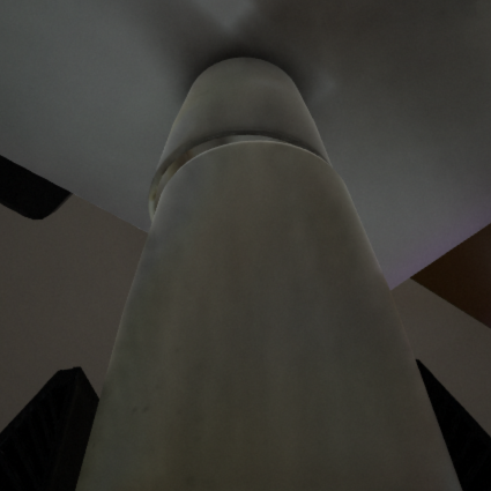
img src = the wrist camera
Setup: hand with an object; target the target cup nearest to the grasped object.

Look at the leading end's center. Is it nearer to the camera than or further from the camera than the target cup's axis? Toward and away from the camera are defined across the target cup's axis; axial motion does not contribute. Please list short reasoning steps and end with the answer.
Leading end at x=254, y=203, target cup at x=245, y=211
Gap along the axis ≈ 17.3 mm
Pushed straight in, it lands at x=253, y=174
Its miss has a component of 36.1 px nearer to the camera
Scale that way ≈ 1.87 px/mm
Offset = 36.1 / 1.87 = 19.3 mm
So: nearer

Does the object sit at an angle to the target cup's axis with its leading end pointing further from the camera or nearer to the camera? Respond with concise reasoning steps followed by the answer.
Leading end at x=254, y=203
50 mm back along its center line: x=261, y=343
If it were straight, that would be at x=259, y=329
The difference has a component of 15.4 px further from the camera
At about 2.17 px/mm, that's 15.4 / 2.17 = 7.1 mm
Its back end leans asin(7.1 / 50) = 8° that way, so its leading end points nearer to the camera
So: nearer
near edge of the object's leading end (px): x=253, y=137
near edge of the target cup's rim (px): x=243, y=135
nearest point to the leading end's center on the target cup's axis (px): x=246, y=241
